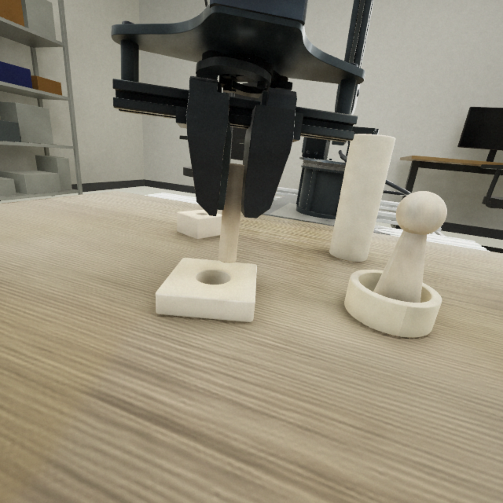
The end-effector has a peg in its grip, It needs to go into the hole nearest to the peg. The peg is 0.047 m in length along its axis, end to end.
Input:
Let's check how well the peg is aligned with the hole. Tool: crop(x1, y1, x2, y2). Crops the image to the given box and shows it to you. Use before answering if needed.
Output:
crop(180, 190, 300, 310)
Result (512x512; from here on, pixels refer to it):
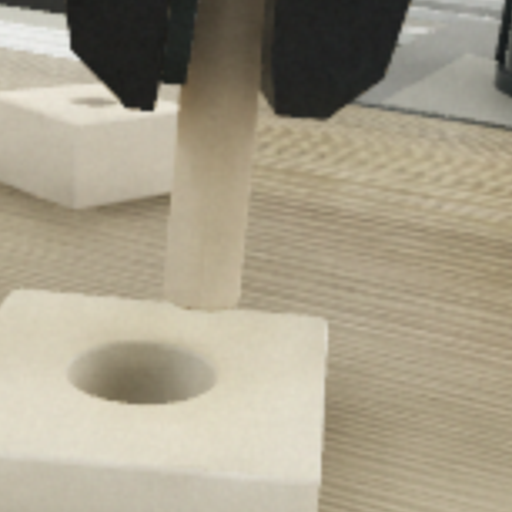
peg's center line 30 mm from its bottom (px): [223, 43]
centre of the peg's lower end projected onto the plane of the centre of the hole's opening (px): [196, 365]

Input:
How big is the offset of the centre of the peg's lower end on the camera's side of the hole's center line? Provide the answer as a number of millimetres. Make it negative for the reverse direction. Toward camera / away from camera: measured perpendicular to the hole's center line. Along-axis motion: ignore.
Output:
-1.8
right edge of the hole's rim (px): [217, 373]
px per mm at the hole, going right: 8.5
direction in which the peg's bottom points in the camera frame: [-0.11, 0.96, 0.26]
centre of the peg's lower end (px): [200, 301]
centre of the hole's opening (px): [142, 369]
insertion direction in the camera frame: [-0.09, 0.94, 0.32]

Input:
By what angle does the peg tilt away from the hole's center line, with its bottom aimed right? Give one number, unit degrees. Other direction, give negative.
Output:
-1
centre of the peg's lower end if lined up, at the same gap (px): [145, 304]
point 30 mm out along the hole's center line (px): [155, 118]

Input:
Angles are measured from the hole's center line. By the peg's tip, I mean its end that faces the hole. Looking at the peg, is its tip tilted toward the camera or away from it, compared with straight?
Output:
toward

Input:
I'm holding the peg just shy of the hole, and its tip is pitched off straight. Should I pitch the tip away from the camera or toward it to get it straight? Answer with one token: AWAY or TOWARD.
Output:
AWAY
